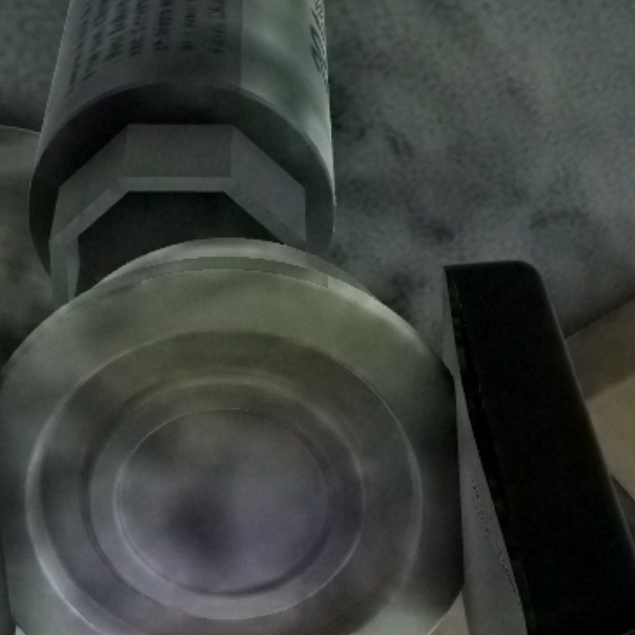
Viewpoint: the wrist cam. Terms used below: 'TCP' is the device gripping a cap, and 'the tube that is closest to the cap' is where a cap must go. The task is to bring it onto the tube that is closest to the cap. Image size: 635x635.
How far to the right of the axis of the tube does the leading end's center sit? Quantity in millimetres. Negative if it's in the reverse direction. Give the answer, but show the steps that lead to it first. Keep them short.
Leading end at (229, 413), tube at (178, 286)
Gap along the axis ≈ 24.5 mm
Pushed straight on, it lands at (234, 236)
Its miss has a component of 53.7 px to the right
Scale that way ≈ 11.61 px/mm
Offset = 53.7 / 11.61 = 4.6 mm
Final answer: 4.6
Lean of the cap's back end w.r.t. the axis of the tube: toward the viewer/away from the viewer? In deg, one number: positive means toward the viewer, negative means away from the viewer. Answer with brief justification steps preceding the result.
If it were straight, the cap would be seen about 38° from end-on
It's seen about 29° from end-on
Its back end leans 38 - 29 = 9° toward the viewer, so its leading end points away from the viewer
Final answer: 9
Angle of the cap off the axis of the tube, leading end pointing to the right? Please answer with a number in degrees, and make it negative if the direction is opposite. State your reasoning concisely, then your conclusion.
Leading end at (229, 413)
10 mm back along its center line: (225, 485)
If it were straight, that would be at (226, 503)
The difference has a component of 2.1 px to the left
At about 14.54 px/mm, that's 2.1 / 14.54 = 0.1 mm
Its back end leans asin(0.1 / 10) = 1° that way, so its leading end points to the right
Final answer: 1
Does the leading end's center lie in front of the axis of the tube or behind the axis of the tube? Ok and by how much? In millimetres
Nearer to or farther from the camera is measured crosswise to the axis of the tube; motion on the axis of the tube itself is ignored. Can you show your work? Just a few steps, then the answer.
Leading end at (229, 413), tube at (178, 286)
Gap along the axis ≈ 24.5 mm
Pushed straight on, it lands at (234, 236)
Its miss has a component of 53.1 px toward the viewer
Scale that way ≈ 9.74 px/mm
Offset = 53.1 / 9.74 = 5.5 mm
Final answer: in front, 5.5 mm
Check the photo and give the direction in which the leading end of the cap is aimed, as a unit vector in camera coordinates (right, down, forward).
[0.04, -0.38, 0.92]
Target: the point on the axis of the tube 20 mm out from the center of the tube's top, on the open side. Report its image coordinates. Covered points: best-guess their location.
(167, 430)
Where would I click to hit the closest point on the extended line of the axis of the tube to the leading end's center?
(164, 467)
